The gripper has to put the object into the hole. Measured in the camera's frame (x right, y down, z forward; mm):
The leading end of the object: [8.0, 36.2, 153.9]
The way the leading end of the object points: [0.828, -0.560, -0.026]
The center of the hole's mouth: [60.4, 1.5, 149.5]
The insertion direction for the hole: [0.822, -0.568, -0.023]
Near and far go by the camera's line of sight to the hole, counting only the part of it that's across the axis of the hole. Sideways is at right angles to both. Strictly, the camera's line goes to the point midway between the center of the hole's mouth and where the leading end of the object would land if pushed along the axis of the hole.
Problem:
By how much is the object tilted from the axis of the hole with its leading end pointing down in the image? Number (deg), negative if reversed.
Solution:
1
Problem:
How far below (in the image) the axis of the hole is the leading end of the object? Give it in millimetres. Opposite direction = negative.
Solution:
-1.9
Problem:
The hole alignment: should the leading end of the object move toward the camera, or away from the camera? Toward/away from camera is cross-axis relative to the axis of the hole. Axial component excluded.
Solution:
toward
